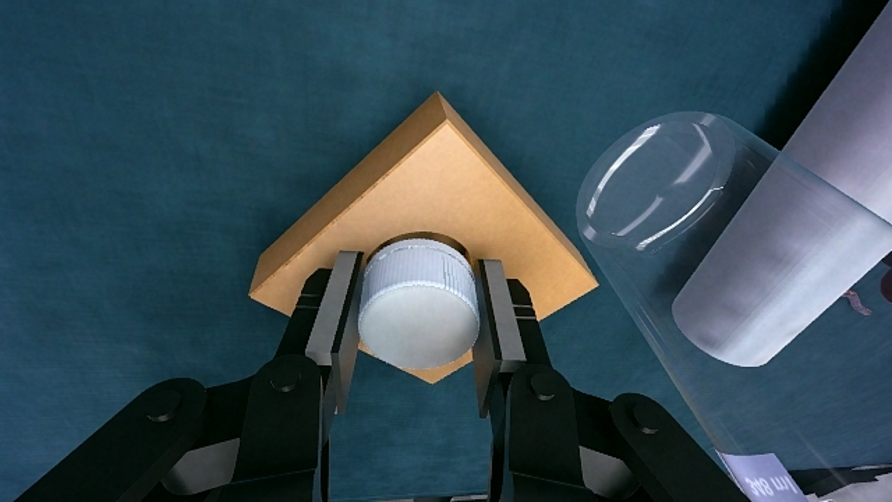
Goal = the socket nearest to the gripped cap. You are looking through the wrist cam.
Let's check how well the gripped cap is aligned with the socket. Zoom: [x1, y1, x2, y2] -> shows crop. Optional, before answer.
[310, 160, 520, 370]
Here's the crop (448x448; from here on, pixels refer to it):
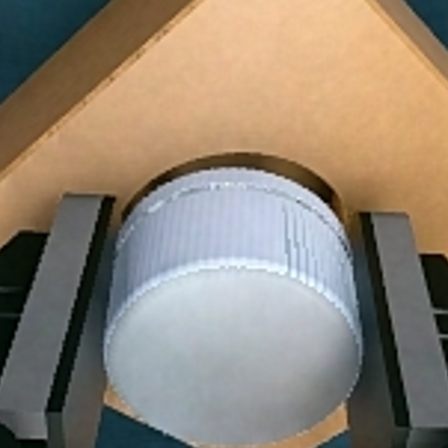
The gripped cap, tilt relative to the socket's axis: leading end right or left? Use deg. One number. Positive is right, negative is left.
6
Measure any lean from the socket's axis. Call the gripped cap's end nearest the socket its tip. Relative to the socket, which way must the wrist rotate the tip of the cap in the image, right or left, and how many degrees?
Left, 6 degrees
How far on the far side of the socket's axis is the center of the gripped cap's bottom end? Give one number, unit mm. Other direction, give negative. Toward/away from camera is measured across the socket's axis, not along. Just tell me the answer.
-2
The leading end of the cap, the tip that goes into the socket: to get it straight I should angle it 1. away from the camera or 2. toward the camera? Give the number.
2
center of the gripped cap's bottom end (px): (233, 266)
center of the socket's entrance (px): (233, 245)
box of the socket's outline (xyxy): [113, 152, 348, 322]
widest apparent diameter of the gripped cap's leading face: 236 px
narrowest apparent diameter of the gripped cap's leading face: 185 px
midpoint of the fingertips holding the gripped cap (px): (233, 286)
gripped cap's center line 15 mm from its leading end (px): (230, 345)
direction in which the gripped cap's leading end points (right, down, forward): [-0.03, -0.56, 0.83]
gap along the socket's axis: 6 mm
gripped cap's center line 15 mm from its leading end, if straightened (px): (245, 354)
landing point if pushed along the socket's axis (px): (229, 234)
